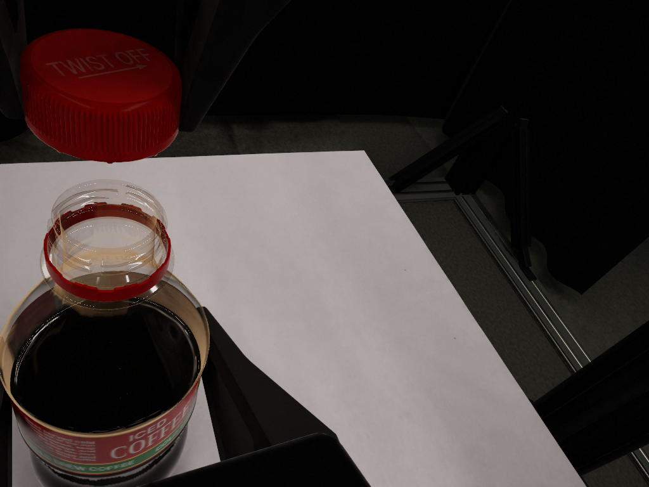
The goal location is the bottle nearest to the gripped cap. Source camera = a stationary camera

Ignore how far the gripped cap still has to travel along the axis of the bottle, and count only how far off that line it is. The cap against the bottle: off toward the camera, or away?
away
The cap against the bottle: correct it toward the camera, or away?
toward the camera
